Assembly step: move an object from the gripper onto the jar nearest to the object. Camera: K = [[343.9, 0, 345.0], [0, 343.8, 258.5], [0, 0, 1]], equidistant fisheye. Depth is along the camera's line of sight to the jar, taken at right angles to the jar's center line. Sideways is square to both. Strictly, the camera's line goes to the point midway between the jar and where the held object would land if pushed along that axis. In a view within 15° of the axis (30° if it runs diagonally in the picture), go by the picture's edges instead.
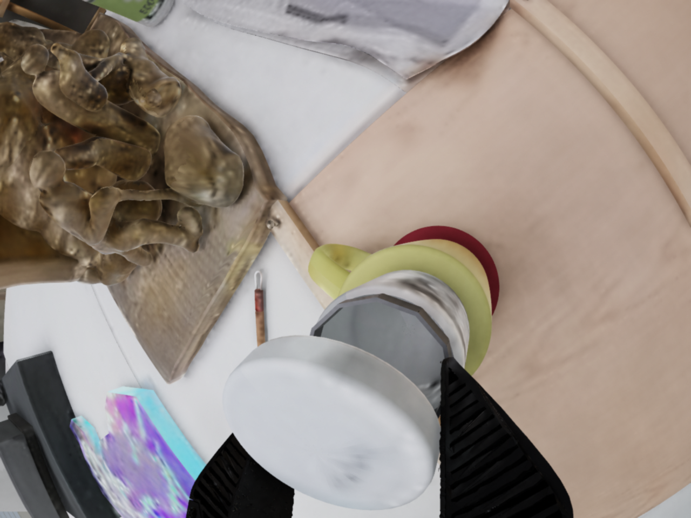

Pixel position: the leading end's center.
(332, 424)

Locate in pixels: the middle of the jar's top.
(373, 374)

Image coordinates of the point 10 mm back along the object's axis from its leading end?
(317, 450)

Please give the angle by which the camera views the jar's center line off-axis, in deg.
29.9 degrees

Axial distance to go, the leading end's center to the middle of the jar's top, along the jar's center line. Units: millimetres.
26.6 mm

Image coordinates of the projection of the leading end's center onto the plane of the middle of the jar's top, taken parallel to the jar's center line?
(365, 385)

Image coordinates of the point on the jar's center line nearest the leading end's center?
(342, 412)

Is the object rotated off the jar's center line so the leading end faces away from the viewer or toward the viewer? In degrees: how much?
Toward, 13.0 degrees

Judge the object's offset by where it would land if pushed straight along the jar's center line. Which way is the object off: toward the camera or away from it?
Away from the camera, 5.4 mm.

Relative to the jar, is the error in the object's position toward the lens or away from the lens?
Away from the lens

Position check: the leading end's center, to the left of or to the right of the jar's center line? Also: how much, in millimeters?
0.0 mm

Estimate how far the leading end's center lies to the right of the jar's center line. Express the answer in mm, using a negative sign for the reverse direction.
0.0

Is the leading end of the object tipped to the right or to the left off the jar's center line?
Left
